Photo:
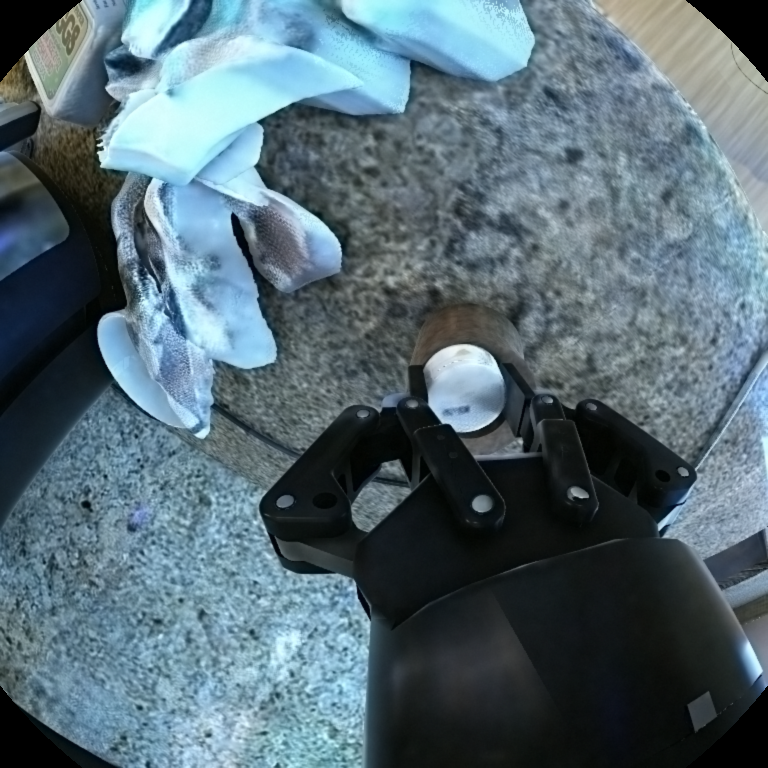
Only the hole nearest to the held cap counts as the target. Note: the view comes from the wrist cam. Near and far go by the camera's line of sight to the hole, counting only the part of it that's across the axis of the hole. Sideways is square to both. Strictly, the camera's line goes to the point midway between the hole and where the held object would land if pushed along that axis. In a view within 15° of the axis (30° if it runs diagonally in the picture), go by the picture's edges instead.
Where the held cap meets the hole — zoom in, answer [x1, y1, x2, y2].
[330, 270, 550, 490]
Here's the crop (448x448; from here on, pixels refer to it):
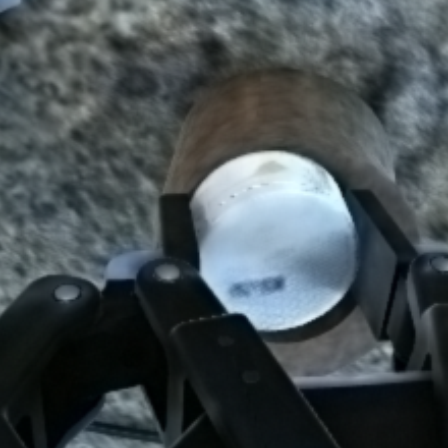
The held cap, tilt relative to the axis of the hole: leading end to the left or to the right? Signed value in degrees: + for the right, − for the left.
0
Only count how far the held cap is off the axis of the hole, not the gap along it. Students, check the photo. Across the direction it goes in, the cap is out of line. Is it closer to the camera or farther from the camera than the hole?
Closer
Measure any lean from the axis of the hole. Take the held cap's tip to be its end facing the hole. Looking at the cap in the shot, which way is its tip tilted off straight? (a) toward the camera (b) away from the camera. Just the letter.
a
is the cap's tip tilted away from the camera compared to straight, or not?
no
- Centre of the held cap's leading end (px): (265, 223)
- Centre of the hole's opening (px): (291, 277)
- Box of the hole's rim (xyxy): [210, 204, 369, 343]
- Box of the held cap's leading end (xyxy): [185, 150, 343, 287]
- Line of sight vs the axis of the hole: 33°
